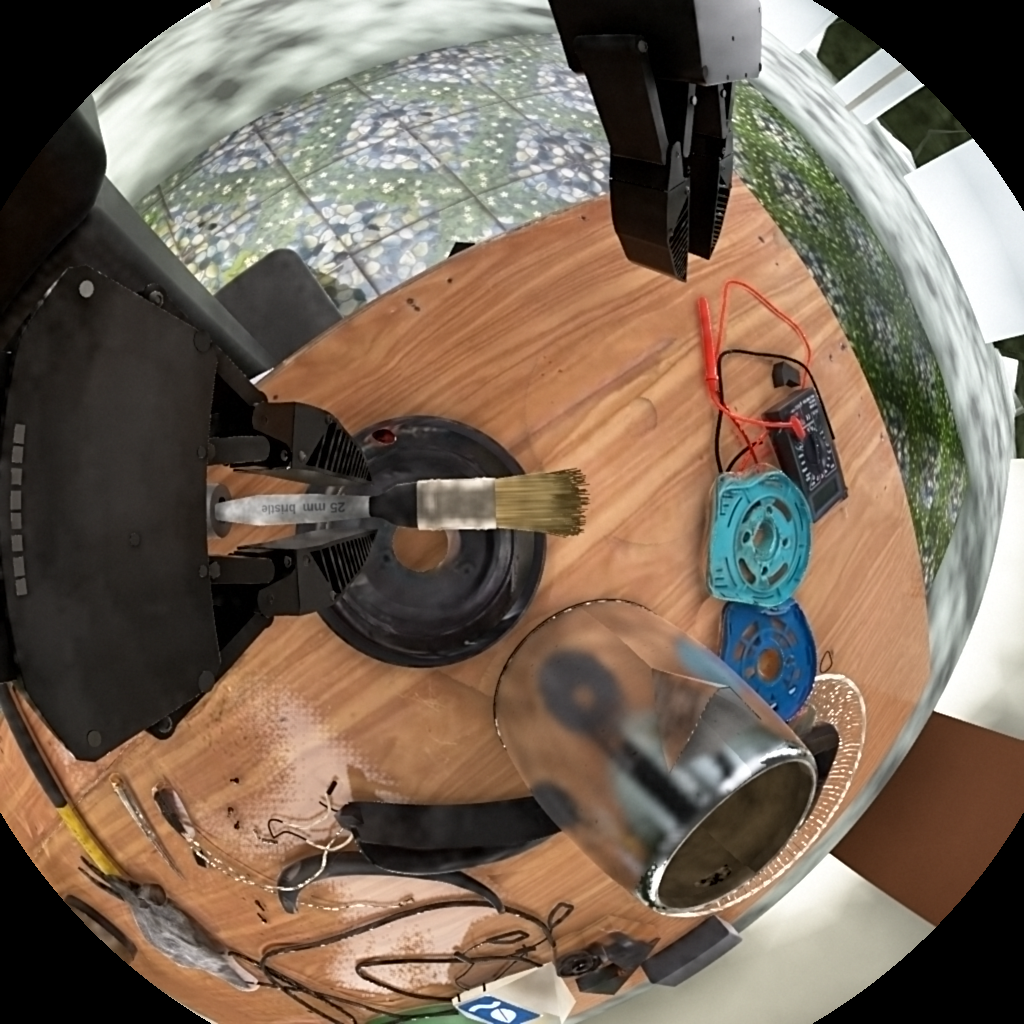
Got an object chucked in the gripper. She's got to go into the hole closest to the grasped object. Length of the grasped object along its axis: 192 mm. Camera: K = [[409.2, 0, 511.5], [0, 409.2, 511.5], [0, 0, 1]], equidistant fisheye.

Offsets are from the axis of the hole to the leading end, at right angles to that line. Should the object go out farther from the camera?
Yes
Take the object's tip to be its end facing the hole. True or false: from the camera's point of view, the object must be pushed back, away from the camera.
True
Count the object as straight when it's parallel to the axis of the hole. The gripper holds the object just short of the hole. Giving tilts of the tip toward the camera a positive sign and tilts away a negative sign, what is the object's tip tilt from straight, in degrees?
-13.6°
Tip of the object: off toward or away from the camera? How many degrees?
Away, 13.6°
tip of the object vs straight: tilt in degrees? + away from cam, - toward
+13.6°
